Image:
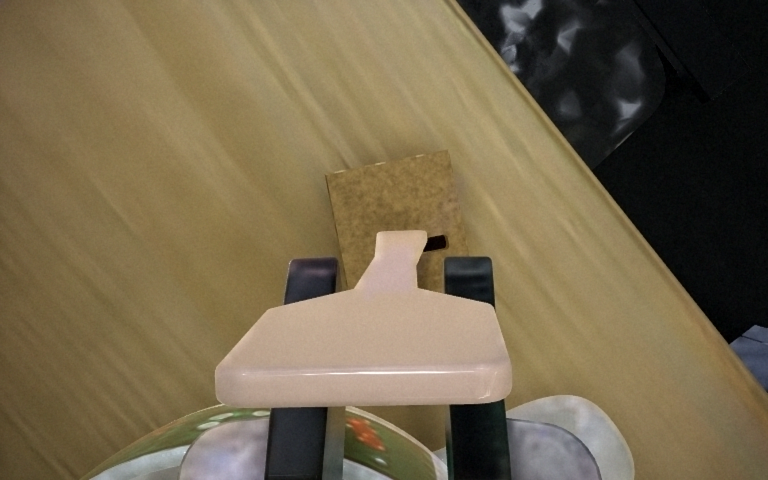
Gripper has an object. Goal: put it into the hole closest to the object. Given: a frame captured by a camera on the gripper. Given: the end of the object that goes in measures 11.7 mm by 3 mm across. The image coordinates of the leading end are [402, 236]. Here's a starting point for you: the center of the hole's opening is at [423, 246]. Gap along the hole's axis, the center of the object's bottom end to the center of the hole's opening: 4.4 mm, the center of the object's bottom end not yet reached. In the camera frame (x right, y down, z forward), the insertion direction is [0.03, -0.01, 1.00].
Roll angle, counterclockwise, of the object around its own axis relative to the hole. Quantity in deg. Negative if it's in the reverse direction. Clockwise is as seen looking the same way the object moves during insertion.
-9.5
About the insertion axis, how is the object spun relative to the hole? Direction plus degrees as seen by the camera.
CW 9.5°
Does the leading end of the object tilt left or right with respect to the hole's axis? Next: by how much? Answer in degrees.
Right, 0.7°
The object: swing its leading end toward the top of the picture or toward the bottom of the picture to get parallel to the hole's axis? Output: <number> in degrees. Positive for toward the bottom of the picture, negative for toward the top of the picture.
+3.9
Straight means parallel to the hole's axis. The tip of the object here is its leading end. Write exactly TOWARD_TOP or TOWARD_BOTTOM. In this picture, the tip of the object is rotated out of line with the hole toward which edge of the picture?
TOWARD_TOP
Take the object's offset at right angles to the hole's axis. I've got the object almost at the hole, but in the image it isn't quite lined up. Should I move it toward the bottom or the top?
bottom
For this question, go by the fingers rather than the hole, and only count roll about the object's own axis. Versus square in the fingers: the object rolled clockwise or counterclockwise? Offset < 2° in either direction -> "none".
none
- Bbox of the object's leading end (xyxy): [379, 229, 425, 243]
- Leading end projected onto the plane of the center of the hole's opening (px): [402, 236]
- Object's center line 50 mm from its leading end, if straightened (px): [400, 238]
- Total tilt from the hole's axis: 4.0°
